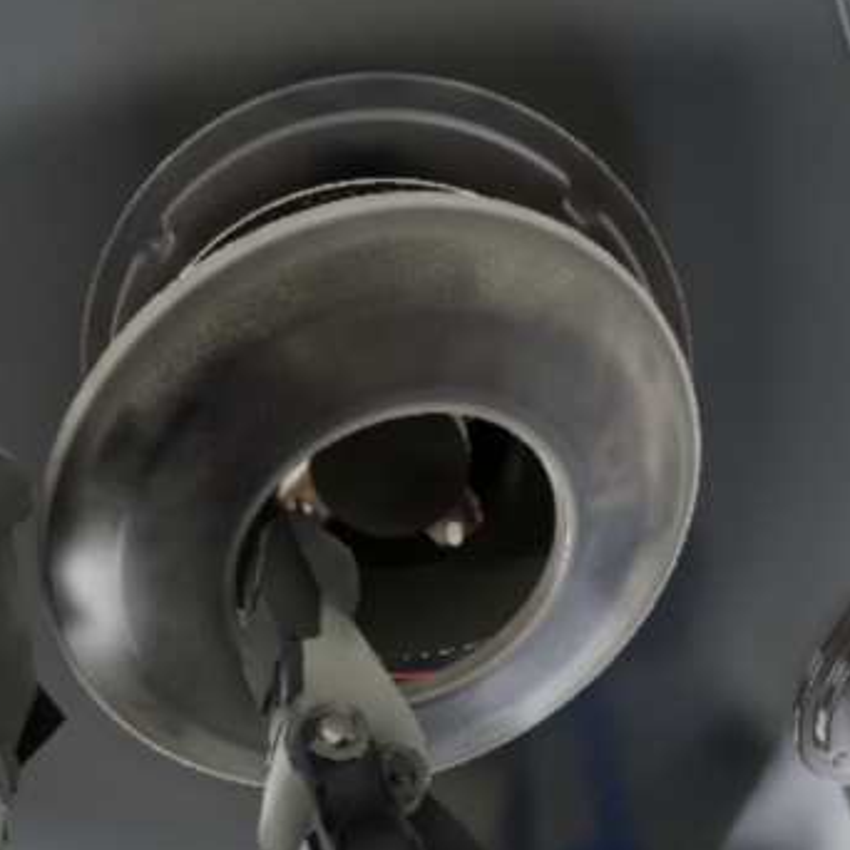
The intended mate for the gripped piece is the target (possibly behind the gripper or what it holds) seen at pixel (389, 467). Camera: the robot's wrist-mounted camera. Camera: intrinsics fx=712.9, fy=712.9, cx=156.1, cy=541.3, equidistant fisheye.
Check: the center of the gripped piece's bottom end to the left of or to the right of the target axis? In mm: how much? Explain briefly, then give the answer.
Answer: Leading end at [403, 563], target at [389, 467]
Gap along the axis ≈ 42.9 mm
Pushed straight on, it lands at [400, 461]
Its miss has a component of 11.1 px to the right
Scale that way ≈ 4.07 px/mm
Offset = 11.1 / 4.07 = 2.7 mm
Answer: Right, 2.7 mm

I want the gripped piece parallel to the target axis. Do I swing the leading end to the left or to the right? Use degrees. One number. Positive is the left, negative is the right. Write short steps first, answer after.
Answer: Leading end at [403, 563]
10 mm back along its center line: [418, 595]
If it were straight, that would be at [403, 594]
The difference has a component of 15.6 px to the right
At about 5.46 px/mm, that's 15.6 / 5.46 = 2.9 mm
Its tail end leans asin(2.9 / 10) = 17° that way, so its leading end points to the left
Answer: -17

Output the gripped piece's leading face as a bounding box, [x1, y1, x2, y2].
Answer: [38, 190, 693, 783]

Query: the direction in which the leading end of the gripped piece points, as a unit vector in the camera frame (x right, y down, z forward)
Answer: [-0.02, -0.56, 0.83]
